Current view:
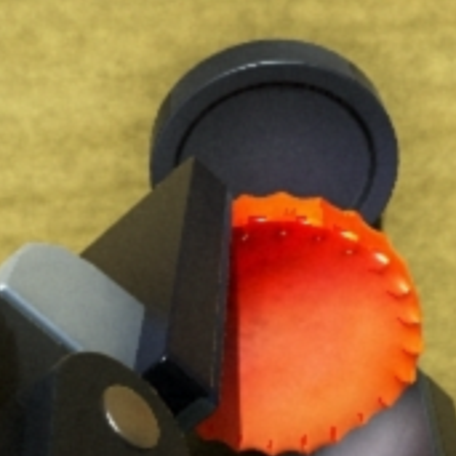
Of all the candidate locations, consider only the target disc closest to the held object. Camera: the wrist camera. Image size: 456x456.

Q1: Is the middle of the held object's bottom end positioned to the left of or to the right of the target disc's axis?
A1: left
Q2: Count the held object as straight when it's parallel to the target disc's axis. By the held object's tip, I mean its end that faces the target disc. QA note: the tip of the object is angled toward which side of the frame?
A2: Right
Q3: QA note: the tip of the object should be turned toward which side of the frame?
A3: Left
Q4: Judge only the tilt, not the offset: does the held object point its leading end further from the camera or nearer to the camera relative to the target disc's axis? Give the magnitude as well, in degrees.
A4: further, 8°
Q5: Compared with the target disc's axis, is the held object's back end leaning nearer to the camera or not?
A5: yes
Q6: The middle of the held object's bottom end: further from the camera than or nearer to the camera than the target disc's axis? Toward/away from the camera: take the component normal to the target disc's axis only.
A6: further
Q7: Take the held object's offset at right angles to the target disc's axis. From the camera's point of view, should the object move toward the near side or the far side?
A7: Toward the near side.
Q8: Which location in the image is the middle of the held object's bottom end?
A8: (277, 314)
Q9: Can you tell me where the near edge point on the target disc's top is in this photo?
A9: (255, 62)
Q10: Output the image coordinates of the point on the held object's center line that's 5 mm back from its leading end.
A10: (276, 339)
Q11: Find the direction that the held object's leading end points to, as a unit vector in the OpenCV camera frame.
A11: [0.06, -0.47, 0.88]
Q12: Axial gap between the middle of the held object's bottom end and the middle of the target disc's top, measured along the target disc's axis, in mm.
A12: 19.8 mm
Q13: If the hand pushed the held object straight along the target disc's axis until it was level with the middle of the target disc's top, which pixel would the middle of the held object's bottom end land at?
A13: (260, 216)
